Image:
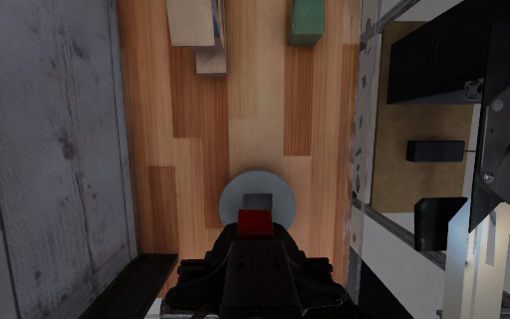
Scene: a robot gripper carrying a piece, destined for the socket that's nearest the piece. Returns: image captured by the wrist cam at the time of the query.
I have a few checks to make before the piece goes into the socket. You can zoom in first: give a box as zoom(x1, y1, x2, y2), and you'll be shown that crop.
zoom(210, 140, 310, 240)
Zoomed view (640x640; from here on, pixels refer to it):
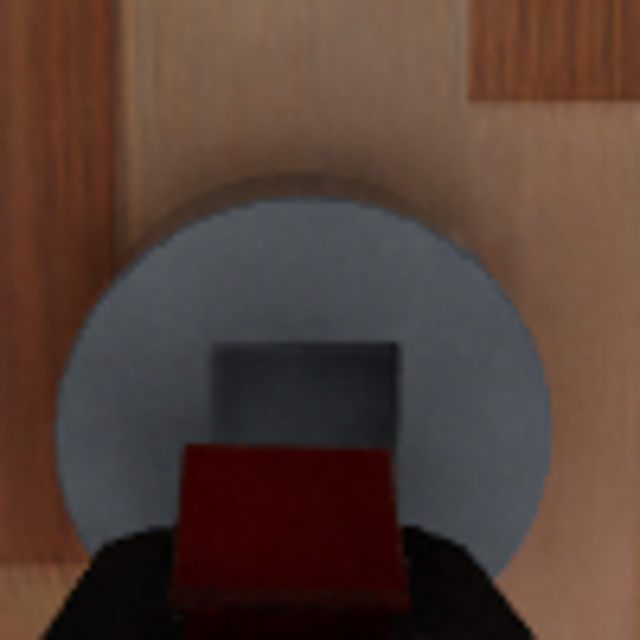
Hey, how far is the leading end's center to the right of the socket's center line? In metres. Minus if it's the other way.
-0.004
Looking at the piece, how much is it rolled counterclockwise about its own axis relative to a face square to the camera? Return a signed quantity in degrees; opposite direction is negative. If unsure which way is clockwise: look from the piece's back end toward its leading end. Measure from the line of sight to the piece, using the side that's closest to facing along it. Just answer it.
-3
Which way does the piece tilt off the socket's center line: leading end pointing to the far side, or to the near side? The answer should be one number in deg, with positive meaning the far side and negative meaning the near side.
-18
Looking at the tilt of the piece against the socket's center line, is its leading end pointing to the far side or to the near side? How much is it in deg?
18° to the near side
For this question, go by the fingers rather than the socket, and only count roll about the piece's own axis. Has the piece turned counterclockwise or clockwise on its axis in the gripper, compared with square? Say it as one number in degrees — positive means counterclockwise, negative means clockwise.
-2
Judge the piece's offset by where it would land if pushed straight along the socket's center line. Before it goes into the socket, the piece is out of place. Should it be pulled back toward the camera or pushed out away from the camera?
Pulled back
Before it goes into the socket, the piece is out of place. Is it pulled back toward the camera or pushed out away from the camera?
Pushed out
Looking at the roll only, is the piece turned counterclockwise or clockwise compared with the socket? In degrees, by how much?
2° clockwise
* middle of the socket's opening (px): [304, 439]
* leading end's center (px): [281, 523]
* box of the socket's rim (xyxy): [208, 342, 400, 535]
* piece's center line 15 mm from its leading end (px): [283, 603]
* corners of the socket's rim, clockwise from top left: [208, 343], [400, 342], [397, 533], [209, 535]
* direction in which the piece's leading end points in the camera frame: [-0.01, -0.43, 0.90]
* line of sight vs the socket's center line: 21°
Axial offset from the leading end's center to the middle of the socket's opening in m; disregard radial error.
Unclear at this size: probably 0.007 to 0.031 m. A closer look would settle it.
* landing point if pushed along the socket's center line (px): [278, 451]
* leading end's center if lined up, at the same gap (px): [311, 510]
